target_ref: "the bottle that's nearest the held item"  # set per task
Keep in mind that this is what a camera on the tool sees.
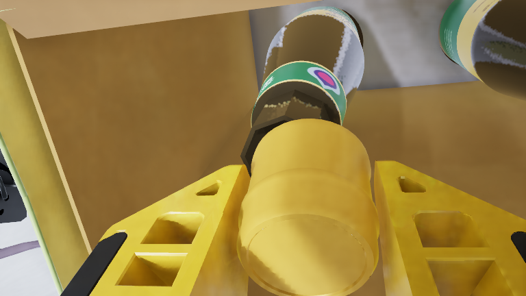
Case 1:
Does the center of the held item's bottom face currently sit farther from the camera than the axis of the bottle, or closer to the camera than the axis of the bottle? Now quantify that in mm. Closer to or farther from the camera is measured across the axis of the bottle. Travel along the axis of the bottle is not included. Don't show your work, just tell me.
2.8 mm closer
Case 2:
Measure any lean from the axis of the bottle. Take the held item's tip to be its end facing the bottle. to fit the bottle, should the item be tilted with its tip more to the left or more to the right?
right
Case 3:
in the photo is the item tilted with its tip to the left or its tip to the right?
left
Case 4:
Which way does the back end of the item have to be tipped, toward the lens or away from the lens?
Toward the lens
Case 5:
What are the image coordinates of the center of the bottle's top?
(284, 158)
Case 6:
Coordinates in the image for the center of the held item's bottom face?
(310, 168)
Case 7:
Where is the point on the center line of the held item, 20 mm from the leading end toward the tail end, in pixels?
(307, 217)
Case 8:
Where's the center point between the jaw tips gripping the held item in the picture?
(307, 173)
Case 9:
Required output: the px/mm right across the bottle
3.2
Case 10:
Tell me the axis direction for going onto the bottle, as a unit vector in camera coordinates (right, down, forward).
[0.18, -0.38, 0.91]
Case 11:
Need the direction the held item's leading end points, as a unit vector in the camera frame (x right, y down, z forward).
[0.12, -0.58, 0.81]
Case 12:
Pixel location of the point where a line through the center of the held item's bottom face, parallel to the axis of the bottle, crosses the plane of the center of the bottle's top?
(311, 157)
